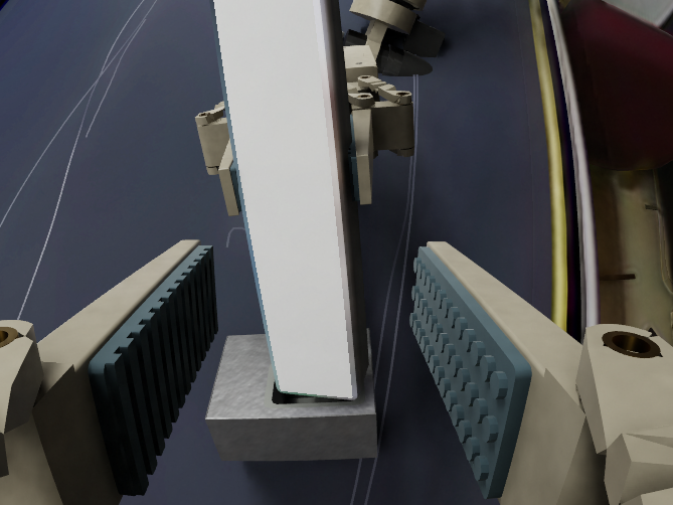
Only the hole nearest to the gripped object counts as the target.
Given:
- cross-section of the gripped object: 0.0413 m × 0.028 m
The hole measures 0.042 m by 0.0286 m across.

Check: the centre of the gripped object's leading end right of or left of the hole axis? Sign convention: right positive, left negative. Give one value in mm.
5

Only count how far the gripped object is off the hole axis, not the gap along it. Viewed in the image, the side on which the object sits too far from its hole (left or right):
Right

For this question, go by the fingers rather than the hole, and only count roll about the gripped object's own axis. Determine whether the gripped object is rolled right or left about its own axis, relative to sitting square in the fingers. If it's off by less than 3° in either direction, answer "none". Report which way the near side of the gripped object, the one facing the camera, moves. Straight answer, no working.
Left

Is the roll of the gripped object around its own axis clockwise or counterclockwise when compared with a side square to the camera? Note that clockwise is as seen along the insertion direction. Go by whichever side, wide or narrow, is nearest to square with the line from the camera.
Clockwise

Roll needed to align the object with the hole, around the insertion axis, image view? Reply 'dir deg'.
ccw 13.0

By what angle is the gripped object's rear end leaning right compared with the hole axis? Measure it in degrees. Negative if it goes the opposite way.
-0.2

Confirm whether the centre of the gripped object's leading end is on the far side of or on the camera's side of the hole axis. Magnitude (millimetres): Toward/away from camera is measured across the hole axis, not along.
Camera's side, 4 mm
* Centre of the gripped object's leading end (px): [323, 380]
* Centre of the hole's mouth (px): [314, 382]
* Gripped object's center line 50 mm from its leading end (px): [312, 292]
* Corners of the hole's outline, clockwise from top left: [276, 364], [355, 360], [357, 400], [271, 404]
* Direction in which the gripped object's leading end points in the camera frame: [0.10, 0.87, 0.48]
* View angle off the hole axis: 45.2°
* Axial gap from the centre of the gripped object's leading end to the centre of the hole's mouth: 4 mm
